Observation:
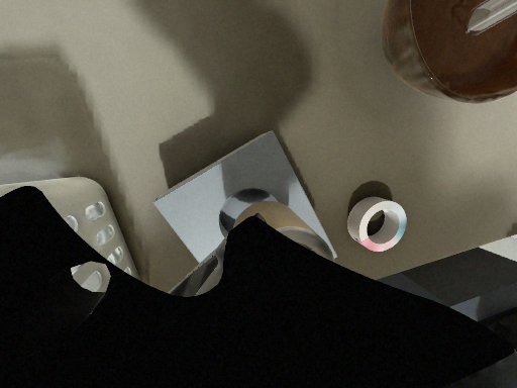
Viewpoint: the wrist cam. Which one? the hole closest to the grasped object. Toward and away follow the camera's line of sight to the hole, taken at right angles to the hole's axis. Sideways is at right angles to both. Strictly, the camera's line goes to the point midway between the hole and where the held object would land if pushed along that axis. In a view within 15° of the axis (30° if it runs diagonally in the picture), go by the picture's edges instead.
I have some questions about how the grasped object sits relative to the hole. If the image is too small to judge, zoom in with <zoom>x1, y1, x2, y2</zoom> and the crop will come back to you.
<zoom>200, 150, 350, 300</zoom>
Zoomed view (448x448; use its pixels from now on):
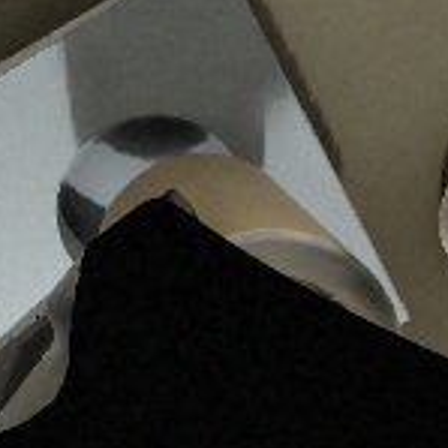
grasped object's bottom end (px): (199, 253)
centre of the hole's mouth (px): (153, 209)
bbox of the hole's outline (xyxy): [57, 115, 245, 297]
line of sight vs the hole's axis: 21°
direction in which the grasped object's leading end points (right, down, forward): [-0.15, -0.21, 0.97]
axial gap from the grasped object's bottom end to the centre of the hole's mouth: 18 mm
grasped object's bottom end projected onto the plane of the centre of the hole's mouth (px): (182, 221)
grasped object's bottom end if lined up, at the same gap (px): (167, 240)
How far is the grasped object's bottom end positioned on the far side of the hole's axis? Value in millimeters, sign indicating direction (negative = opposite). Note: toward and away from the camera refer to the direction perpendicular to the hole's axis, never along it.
6
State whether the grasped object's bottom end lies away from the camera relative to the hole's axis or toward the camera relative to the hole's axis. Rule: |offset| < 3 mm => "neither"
away
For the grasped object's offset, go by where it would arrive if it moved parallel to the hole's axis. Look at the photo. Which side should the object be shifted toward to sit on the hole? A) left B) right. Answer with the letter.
A
